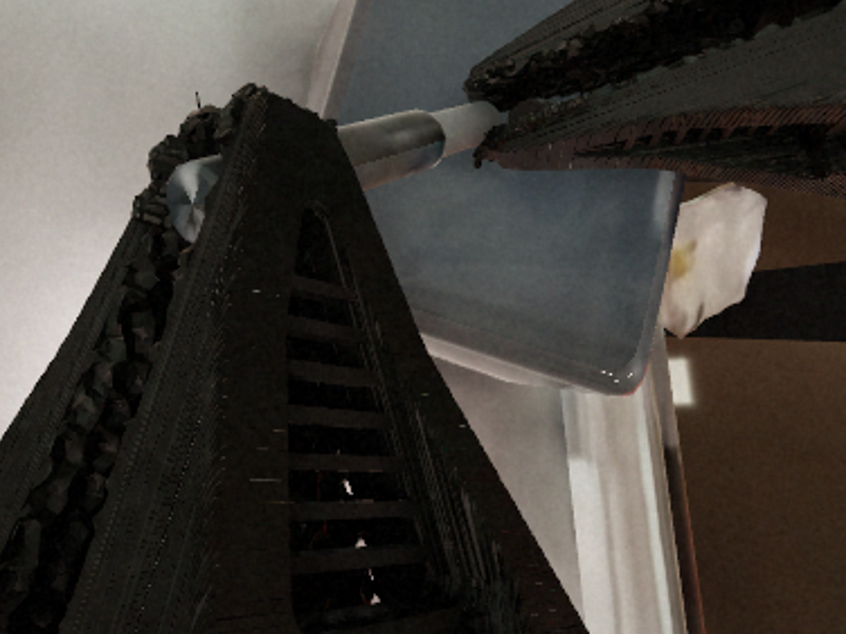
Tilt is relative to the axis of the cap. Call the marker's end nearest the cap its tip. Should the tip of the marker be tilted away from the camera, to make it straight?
No

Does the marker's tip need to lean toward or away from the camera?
It needs to lean toward the camera.

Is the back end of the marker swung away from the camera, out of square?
No

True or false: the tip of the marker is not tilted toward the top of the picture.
False

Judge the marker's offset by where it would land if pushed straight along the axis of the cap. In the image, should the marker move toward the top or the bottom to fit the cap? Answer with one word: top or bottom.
top

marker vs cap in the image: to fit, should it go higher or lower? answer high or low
high

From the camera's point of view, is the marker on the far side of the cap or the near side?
The far side

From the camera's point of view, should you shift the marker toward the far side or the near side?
The near side
